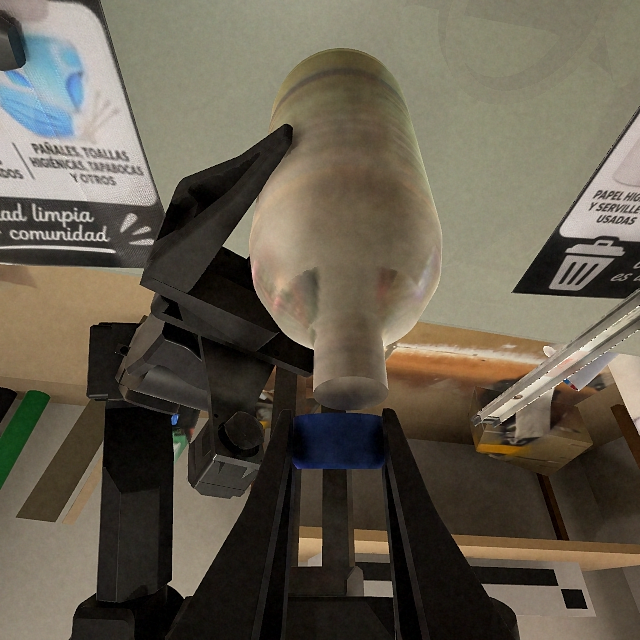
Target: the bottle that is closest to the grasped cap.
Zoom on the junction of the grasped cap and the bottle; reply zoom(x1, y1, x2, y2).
zoom(270, 330, 440, 500)
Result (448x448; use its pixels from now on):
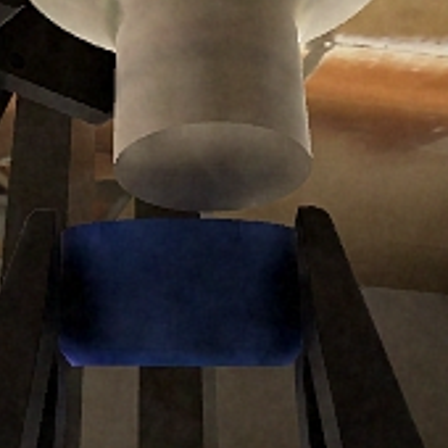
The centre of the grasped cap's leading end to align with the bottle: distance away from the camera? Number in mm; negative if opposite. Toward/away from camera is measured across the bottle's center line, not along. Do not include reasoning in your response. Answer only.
-3.9
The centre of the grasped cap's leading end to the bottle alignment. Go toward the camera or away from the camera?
Toward
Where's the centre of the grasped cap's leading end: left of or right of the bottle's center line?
Left
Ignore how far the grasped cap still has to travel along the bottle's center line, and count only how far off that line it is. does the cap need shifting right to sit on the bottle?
yes
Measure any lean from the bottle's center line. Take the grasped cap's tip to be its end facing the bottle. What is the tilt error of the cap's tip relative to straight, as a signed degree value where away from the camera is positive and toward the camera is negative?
-16°
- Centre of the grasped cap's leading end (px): [178, 232]
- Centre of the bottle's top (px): [212, 170]
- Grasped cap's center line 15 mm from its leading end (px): [180, 364]
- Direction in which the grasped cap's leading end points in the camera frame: [0.00, -0.93, 0.36]
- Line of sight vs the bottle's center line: 64 degrees
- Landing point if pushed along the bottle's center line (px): [177, 185]
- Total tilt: 16 degrees
